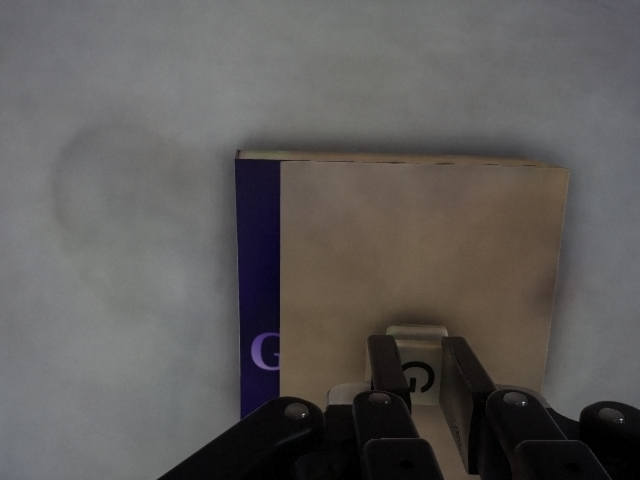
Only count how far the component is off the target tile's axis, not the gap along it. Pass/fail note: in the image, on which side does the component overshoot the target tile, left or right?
Left

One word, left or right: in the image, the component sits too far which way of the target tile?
left

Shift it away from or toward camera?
Away
